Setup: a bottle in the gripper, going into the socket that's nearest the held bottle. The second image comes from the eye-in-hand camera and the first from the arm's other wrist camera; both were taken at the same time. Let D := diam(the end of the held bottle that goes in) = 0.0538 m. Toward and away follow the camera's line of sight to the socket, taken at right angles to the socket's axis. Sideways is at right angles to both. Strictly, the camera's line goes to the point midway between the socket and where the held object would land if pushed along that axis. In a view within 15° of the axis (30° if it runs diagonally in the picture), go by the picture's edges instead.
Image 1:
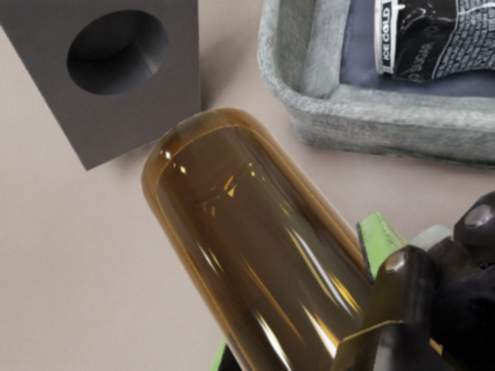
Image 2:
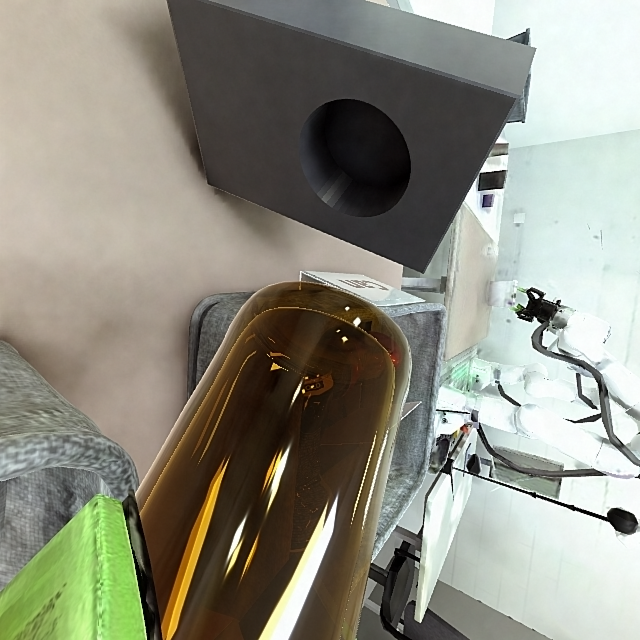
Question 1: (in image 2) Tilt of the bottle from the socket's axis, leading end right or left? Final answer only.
left
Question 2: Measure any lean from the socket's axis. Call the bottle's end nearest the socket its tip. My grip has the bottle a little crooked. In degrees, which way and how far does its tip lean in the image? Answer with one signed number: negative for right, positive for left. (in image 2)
7°
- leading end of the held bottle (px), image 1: [198, 154]
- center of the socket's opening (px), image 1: [120, 56]
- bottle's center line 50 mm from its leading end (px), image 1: [272, 259]
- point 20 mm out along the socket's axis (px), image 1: [137, 83]
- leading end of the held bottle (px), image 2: [329, 330]
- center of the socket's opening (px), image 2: [351, 165]
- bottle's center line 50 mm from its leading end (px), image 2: [263, 503]
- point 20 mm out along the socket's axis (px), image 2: [333, 189]
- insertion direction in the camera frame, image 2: [0.44, -0.74, 0.51]
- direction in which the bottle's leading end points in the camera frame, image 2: [0.33, -0.79, 0.52]
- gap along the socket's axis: 0.0845 m
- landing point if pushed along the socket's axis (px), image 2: [410, 186]
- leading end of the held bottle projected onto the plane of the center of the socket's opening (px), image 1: [107, 11]
